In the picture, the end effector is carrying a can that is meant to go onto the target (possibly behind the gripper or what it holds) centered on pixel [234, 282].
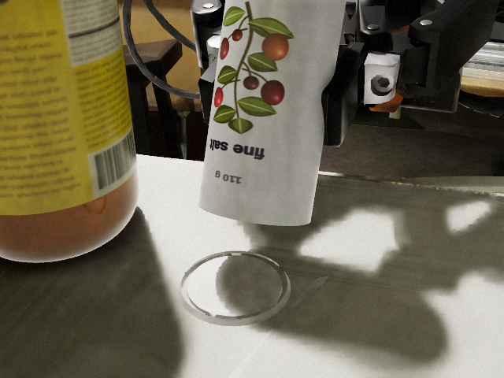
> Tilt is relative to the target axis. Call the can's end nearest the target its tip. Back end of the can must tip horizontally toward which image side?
Left
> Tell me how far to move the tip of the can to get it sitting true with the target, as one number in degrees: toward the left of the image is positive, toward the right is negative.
-9°
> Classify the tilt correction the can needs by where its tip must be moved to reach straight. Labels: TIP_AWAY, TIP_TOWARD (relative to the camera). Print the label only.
TIP_AWAY
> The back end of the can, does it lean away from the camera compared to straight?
Yes
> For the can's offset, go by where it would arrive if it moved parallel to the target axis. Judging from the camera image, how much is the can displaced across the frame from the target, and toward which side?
7.7 mm toward the right
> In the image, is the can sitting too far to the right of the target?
Yes
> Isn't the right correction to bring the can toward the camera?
Yes
